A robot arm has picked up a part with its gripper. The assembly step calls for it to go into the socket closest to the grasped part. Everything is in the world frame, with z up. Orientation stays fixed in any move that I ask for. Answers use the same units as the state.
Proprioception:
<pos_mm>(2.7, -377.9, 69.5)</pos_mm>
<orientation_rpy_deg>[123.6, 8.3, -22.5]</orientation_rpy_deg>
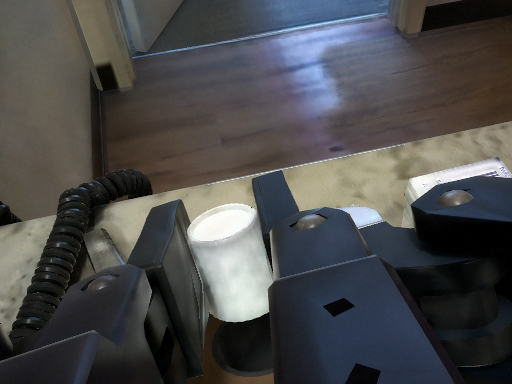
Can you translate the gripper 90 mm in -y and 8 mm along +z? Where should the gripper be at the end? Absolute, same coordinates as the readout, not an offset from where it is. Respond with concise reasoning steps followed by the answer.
Now at (2.7, -377.9, 69.5)
Move by (0.0, -90.0, 8.0)
x: 2.7 + 0.0 = 2.7
y: -377.9 - 90.0 = -467.9
z: 69.5 + 8.0 = 77.5
So: (2.7, -467.9, 77.5)
